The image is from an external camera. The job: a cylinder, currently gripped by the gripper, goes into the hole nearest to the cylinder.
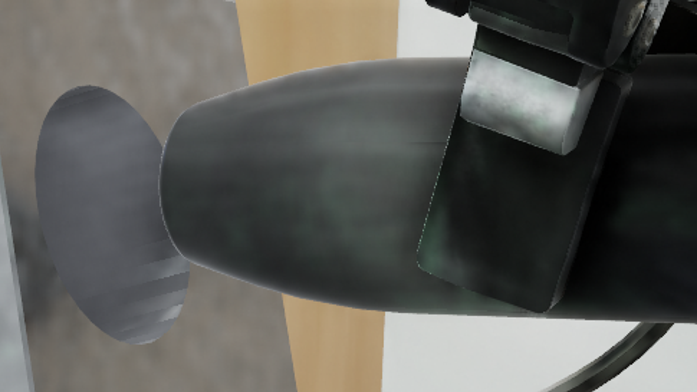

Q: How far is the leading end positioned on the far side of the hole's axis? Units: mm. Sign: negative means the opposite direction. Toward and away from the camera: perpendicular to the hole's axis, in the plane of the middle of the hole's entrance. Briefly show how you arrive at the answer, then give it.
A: Leading end at [192, 183], hole at [114, 214]
Gap along the axis ≈ 14.4 mm
Pushed straight in, it lands at [118, 204]
Its miss has a component of 6.1 px further from the camera
Scale that way ≈ 3.4 px/mm
Offset = 6.1 / 3.4 = 1.8 mm
Answer: 1.8
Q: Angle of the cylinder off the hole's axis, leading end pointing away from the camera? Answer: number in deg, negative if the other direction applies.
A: -2
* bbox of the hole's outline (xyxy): [35, 85, 190, 344]
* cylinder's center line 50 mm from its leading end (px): [483, 186]
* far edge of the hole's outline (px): [182, 195]
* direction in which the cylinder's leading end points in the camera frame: [-0.87, -0.02, 0.49]
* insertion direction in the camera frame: [-0.81, 0.21, 0.54]
